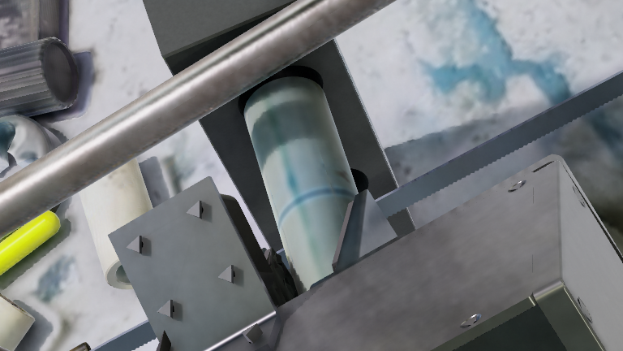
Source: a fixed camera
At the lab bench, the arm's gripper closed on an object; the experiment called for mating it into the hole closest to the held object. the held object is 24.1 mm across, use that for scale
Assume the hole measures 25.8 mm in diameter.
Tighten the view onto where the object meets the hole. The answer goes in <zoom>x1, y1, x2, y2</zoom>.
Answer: <zoom>120, 0, 450, 330</zoom>
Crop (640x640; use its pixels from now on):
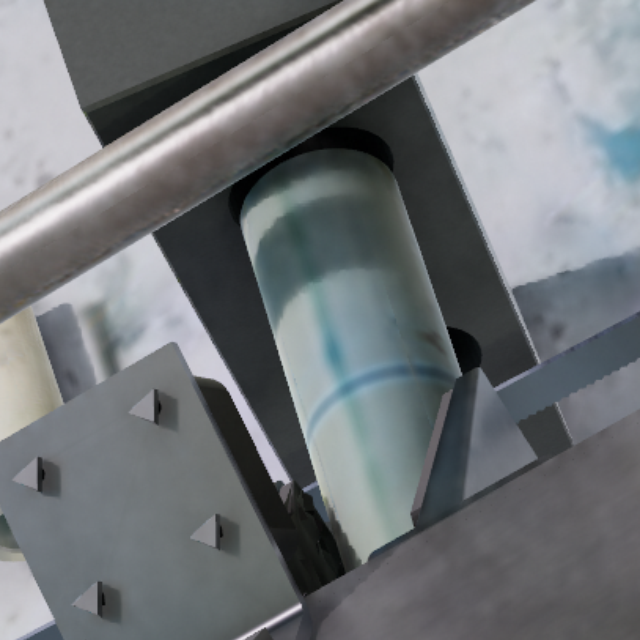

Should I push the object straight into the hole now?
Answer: Not yet. Swing the object's tail end 2 degrees right and 7 degrees away from the camera, pivoting on its leading end. Then guide it straight in.

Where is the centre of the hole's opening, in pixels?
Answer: (311, 183)

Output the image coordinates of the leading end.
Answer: (318, 204)

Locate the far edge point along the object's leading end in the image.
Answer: (337, 255)

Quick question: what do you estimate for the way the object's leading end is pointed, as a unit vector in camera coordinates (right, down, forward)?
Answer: [-0.23, -0.73, 0.65]

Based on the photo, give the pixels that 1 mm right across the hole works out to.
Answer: 6.7

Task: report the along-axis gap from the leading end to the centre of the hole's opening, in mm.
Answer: 3.9 mm

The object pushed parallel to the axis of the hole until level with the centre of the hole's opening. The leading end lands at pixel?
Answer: (311, 184)

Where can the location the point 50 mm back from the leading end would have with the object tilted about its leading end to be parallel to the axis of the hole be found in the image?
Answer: (421, 473)
